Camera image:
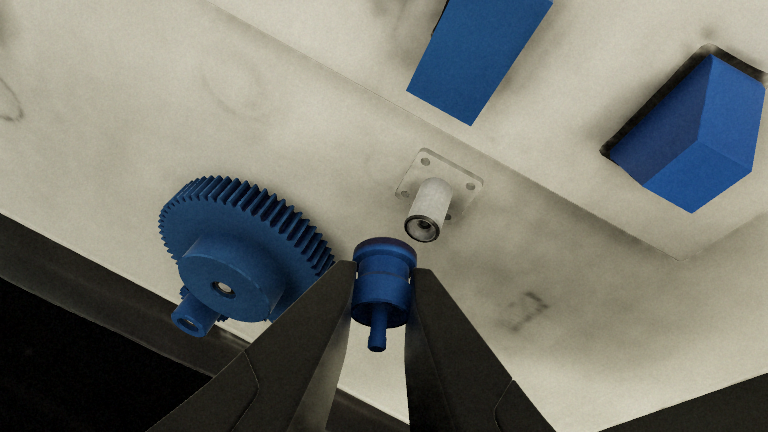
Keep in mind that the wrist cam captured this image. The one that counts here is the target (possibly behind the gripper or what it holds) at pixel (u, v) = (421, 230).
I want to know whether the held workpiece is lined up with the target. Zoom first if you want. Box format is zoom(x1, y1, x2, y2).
zoom(300, 180, 490, 370)
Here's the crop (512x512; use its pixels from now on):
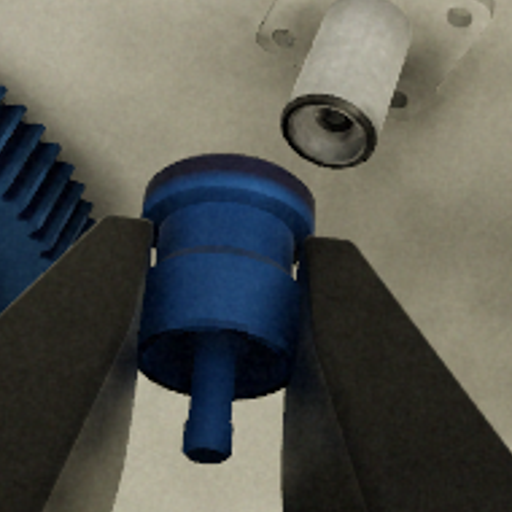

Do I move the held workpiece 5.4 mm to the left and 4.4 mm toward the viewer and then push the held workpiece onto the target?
Not yet. That move goes the wrong way. Tilt the held workpiece's back end 15 deg to the left and 5 deg toward the viewer, pivoting on its leading end. Shift the held workpiece 5.4 mm to the right and 4.4 mm toward the viewer. Then slide it straight on.
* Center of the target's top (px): (326, 135)
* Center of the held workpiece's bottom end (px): (230, 200)
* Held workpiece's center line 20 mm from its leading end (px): (208, 427)
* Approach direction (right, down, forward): [0.32, -0.65, 0.69]
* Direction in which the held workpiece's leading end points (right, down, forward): [0.08, -0.78, 0.62]
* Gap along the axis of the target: 7.0 mm
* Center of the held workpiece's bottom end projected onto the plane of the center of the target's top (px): (255, 143)
